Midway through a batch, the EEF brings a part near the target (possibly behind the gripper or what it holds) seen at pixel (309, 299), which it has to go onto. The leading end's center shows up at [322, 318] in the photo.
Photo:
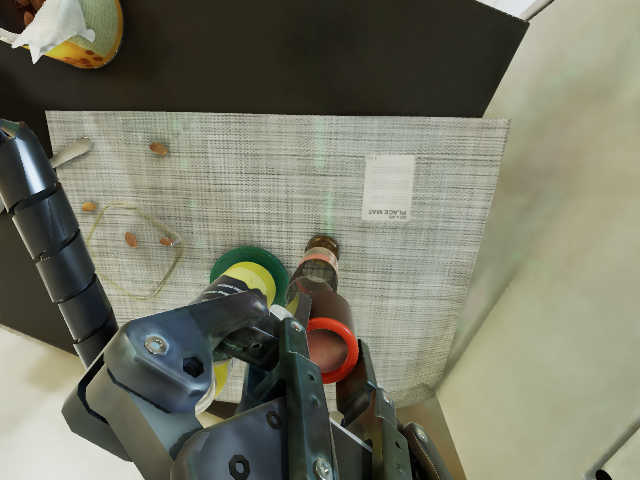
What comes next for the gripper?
Swing the part's tail end 3 degrees left and 2 degrees away from the camera, pivoting on its leading end. Move the part 11 mm left and 7 mm towards the camera. Then guide it straight on.
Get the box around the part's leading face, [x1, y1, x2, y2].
[291, 289, 353, 346]
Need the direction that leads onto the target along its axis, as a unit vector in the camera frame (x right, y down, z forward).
[0.11, -0.25, 0.96]
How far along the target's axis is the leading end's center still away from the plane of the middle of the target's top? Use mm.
7 mm
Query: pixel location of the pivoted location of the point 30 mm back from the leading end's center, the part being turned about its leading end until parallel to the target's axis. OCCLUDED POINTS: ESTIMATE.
[316, 346]
